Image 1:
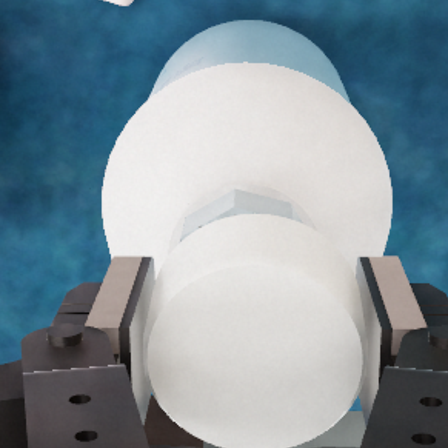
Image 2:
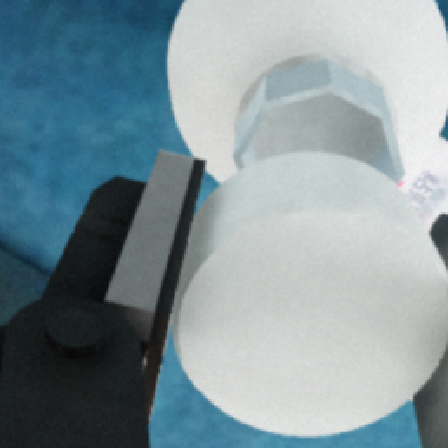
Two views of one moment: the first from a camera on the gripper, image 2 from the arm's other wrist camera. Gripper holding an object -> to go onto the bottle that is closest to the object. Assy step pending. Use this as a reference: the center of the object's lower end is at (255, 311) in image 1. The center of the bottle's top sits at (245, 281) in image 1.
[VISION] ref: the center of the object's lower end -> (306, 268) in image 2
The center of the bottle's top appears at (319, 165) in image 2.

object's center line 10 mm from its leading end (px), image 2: (311, 305)
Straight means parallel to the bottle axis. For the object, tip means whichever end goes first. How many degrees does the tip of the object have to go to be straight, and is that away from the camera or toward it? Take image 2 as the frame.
6°, toward the camera
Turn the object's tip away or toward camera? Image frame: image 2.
toward
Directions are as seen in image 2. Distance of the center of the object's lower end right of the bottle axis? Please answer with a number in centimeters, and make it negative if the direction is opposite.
-0.32
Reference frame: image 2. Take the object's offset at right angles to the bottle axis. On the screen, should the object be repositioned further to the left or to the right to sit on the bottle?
It should be repositioned further to the right.
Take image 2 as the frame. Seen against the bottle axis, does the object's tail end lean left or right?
right
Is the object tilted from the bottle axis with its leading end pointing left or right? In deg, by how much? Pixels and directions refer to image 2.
3 deg left
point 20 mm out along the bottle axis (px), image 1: (244, 319)
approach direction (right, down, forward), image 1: [0.04, -0.36, 0.93]
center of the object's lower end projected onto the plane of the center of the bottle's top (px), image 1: (255, 262)
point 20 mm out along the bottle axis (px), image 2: (325, 225)
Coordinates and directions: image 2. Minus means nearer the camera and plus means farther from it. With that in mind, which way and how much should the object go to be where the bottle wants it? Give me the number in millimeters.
-3.1 mm
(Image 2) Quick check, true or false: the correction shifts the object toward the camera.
True
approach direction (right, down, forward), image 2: [0.02, -0.45, 0.89]
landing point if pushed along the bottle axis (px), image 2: (302, 182)
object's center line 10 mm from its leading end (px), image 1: (254, 339)
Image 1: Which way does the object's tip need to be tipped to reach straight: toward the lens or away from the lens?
Away from the lens, by 6°.
